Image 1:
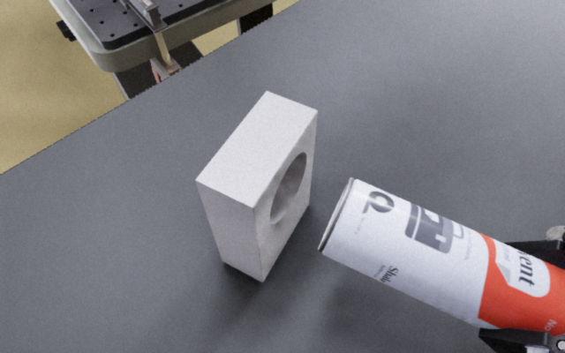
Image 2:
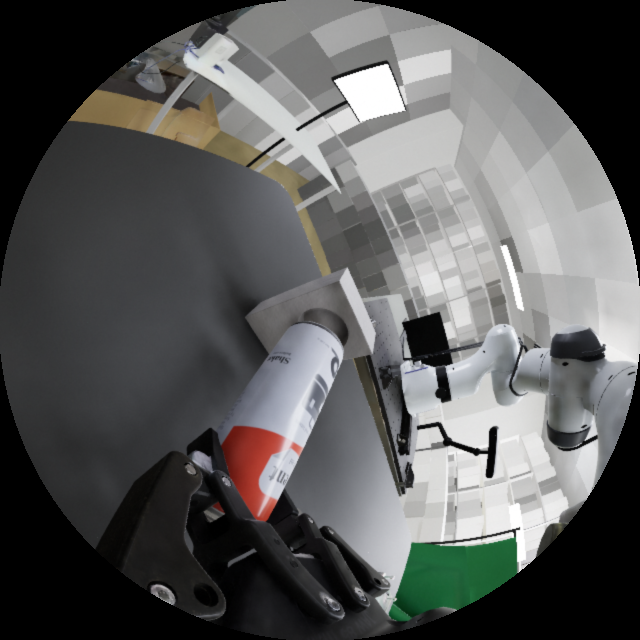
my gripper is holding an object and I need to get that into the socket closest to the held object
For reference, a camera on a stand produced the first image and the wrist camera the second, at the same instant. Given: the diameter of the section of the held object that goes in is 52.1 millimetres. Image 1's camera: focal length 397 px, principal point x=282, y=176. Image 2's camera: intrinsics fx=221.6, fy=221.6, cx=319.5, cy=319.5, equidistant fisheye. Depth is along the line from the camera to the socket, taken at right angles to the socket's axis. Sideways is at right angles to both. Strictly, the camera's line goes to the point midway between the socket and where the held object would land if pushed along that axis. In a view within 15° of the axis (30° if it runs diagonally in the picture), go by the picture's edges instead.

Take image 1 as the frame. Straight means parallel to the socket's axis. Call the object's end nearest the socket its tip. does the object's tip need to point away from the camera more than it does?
yes
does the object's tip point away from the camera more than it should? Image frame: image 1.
no
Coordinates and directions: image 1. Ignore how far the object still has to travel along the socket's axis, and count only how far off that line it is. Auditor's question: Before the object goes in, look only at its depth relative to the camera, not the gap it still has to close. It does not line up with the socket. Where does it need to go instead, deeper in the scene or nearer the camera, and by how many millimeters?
Deeper in the scene, 12.0 mm
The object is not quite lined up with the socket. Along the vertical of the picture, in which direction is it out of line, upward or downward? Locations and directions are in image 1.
Downward
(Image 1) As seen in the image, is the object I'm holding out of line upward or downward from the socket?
downward
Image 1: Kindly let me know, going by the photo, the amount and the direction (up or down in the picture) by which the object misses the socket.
Down, 3.1 mm
